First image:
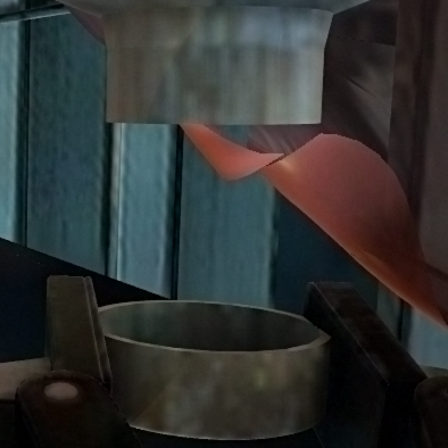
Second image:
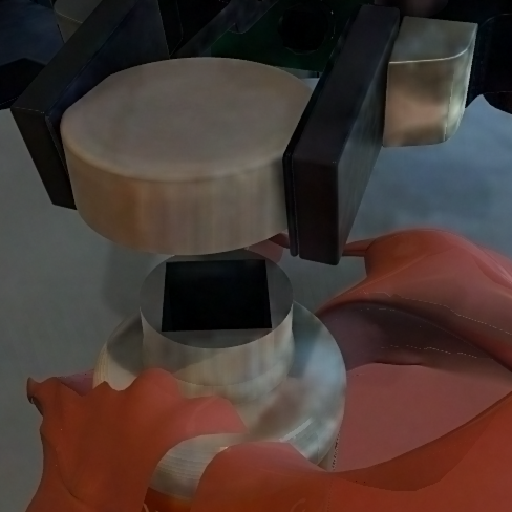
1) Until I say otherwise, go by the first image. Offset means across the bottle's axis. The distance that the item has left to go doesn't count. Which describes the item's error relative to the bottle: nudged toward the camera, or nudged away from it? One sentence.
It's nudged away from the camera.
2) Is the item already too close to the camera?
No
